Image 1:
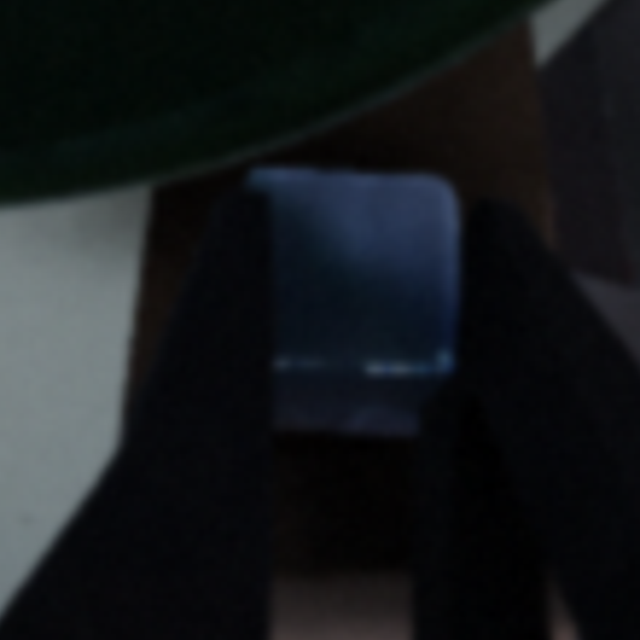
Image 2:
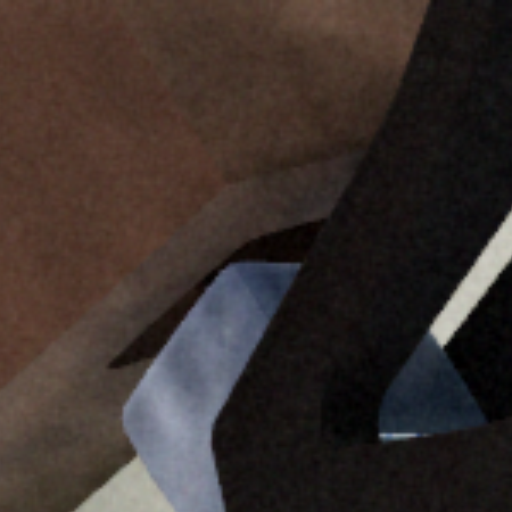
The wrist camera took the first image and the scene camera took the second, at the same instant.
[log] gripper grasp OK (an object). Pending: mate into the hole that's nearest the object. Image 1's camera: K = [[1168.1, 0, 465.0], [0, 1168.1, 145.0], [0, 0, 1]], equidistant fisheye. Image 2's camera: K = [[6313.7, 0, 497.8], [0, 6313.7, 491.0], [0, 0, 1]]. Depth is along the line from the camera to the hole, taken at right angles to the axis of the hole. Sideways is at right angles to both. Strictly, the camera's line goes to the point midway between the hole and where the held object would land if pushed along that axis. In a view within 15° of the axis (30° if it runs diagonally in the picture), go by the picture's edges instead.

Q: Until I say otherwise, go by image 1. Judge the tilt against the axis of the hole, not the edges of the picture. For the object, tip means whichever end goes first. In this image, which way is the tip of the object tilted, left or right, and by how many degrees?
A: Left, 9 degrees

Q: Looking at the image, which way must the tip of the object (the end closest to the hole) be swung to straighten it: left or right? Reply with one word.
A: right

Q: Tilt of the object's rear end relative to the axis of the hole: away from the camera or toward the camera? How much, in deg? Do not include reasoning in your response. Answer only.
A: toward, 13°

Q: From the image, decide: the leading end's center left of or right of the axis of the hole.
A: right

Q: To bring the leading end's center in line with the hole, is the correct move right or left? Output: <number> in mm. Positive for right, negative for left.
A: -3.0

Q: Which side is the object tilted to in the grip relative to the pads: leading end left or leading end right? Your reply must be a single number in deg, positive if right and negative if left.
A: 8
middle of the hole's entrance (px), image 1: [302, 360]
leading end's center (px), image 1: [330, 341]
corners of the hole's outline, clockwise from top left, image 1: [210, 279], [405, 269], [408, 449], [194, 456]
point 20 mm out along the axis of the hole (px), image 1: [260, 243]
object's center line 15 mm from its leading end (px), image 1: [344, 279]
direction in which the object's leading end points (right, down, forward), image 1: [-0.18, 0.48, 0.86]
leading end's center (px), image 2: [246, 332]
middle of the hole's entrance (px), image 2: [245, 286]
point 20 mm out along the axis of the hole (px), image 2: [382, 501]
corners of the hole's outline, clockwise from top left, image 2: [94, 374], [246, 239], [394, 199], [244, 331]
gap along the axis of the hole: 3.6 mm
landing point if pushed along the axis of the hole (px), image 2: [221, 293]
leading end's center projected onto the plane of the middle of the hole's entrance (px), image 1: [336, 359]
